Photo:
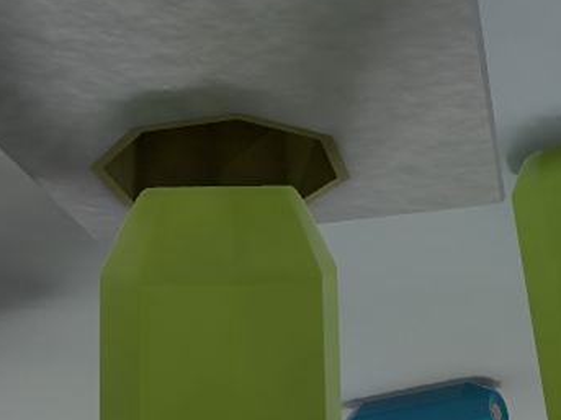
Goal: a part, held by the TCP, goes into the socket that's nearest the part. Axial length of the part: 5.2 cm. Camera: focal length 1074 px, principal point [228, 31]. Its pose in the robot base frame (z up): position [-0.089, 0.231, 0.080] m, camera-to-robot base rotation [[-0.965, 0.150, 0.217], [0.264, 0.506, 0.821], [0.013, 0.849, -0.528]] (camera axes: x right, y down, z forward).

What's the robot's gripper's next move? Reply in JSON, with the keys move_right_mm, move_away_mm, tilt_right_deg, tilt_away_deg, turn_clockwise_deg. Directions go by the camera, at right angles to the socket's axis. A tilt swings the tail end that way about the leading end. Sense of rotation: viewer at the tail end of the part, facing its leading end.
{"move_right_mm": 0.2, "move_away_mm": 6.5, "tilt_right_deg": 0, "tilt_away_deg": -24, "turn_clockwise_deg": 0}
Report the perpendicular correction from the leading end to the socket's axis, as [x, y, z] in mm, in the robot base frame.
[1.5, 6.4, 0.0]
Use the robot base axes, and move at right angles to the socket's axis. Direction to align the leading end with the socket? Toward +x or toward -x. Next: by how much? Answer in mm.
2 mm +x
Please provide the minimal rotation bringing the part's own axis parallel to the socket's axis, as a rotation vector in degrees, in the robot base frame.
[23, -6, 0]
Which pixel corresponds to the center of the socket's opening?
[221, 172]
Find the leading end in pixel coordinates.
[219, 186]
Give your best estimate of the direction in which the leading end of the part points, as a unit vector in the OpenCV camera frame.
[-0.01, -0.99, 0.15]
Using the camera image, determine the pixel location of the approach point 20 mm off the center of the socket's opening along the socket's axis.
[223, 397]
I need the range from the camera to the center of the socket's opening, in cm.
9.9 cm
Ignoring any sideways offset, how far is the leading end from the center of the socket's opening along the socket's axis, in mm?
4 mm
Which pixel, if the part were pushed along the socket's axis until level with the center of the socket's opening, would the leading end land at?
[218, 141]
